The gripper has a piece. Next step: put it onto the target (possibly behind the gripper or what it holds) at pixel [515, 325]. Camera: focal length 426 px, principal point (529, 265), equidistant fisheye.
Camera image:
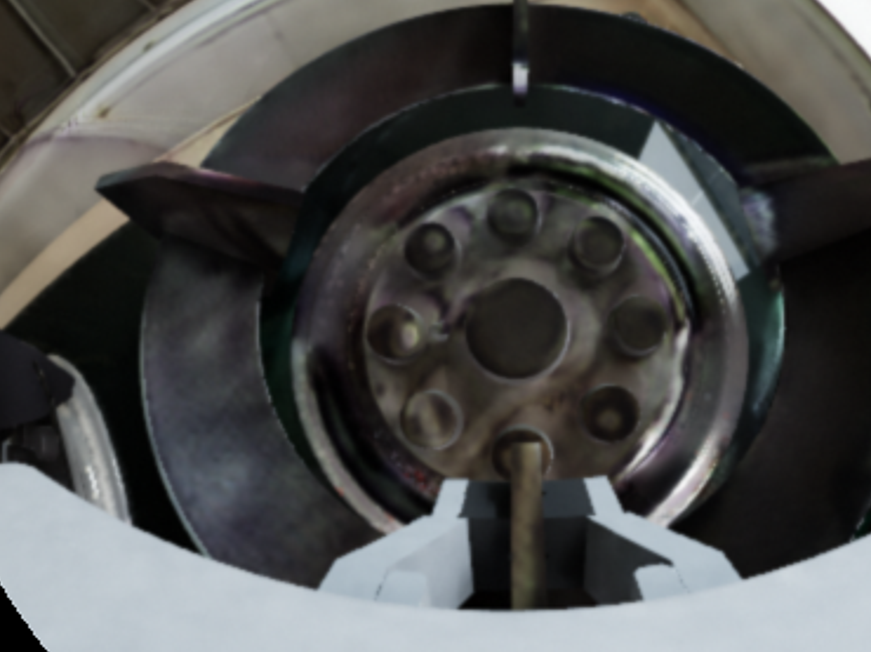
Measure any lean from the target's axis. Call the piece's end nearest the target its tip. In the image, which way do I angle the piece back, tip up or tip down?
Tip up

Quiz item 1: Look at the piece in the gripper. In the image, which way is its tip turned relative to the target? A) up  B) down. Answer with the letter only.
B

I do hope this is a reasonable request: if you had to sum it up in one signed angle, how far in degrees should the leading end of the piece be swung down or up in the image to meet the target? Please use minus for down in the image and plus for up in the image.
+11°

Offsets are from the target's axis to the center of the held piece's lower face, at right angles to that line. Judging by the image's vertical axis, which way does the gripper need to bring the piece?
Down

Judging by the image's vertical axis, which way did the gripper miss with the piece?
Up

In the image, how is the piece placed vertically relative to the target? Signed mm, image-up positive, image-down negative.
+8.2 mm

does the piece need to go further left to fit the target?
yes

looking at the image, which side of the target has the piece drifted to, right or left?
right
